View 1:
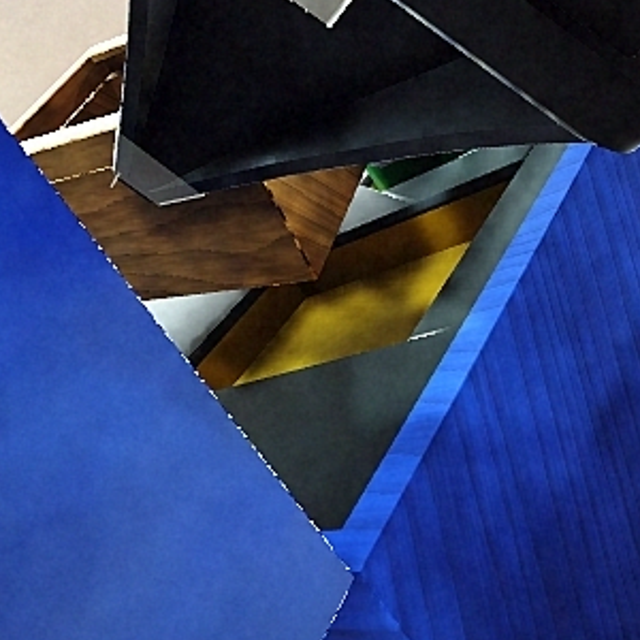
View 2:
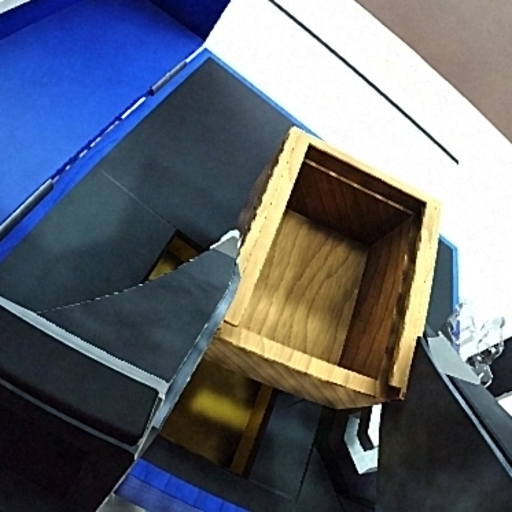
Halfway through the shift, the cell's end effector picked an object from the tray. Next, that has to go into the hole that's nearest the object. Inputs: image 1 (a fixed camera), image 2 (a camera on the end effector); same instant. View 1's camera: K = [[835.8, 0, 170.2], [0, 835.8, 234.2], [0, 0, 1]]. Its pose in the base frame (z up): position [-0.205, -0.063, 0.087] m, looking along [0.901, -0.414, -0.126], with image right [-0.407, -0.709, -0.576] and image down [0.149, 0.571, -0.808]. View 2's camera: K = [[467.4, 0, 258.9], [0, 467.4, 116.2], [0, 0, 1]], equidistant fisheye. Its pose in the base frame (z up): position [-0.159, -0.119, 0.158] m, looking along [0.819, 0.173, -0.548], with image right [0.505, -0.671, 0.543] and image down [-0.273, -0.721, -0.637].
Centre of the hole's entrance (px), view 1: (325, 288)
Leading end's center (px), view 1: (227, 217)
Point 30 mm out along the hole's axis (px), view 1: (224, 142)
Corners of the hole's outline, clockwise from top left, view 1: (279, 259), (523, 159), (406, 339), (141, 408)
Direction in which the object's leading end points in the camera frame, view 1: [0.47, 0.77, 0.43]
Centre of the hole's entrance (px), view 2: (207, 348)
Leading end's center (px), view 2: (292, 295)
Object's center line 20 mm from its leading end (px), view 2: (322, 274)
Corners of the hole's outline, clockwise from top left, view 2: (177, 229), (302, 317), (247, 479), (77, 381)
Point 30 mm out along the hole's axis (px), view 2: (269, 311)
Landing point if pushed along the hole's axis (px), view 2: (261, 315)
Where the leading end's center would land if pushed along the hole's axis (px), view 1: (274, 284)
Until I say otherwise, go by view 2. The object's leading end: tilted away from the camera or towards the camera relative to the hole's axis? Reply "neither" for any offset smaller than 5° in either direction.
Away
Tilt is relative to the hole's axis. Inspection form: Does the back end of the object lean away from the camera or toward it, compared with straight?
The back end leans 18.6° toward the camera.
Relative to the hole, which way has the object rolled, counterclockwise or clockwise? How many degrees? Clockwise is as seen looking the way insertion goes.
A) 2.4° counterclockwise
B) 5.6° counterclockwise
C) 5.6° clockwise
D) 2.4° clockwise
B
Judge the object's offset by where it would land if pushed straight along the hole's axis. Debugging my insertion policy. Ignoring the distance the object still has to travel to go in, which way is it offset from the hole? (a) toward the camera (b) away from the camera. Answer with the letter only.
b
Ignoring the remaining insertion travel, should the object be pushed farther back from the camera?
No.
